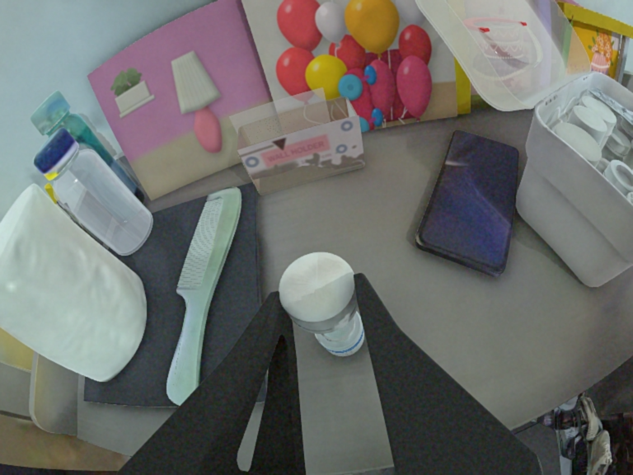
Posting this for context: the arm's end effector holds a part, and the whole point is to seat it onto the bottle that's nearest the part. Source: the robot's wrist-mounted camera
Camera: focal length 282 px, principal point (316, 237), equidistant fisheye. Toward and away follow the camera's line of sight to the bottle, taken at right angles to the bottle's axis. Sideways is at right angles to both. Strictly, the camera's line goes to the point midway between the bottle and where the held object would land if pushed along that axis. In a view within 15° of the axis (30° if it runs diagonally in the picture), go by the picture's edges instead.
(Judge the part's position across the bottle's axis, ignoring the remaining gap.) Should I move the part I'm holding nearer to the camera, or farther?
I should move it farther.
